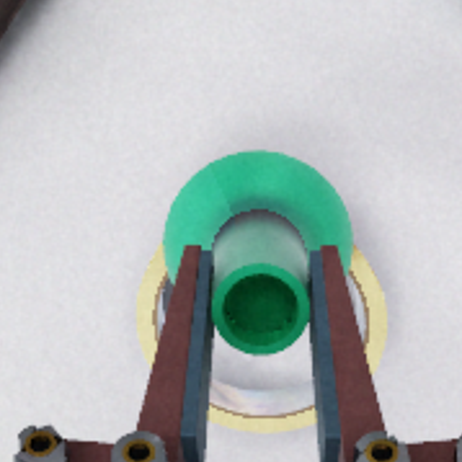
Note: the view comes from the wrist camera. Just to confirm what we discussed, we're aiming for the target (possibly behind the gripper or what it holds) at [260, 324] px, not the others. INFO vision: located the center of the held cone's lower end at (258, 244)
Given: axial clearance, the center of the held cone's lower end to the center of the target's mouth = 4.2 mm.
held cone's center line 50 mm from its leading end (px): (260, 275)
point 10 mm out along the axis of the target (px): (259, 332)
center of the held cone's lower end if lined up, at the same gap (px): (260, 327)
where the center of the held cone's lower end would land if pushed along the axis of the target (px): (258, 242)
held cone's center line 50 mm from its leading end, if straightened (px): (249, 274)

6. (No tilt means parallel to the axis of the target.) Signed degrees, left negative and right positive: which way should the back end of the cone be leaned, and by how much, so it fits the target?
-4°

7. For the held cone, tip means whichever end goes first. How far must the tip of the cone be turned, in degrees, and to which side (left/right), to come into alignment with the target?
4 degrees, right

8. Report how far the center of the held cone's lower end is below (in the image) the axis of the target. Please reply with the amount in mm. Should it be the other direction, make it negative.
-32.2
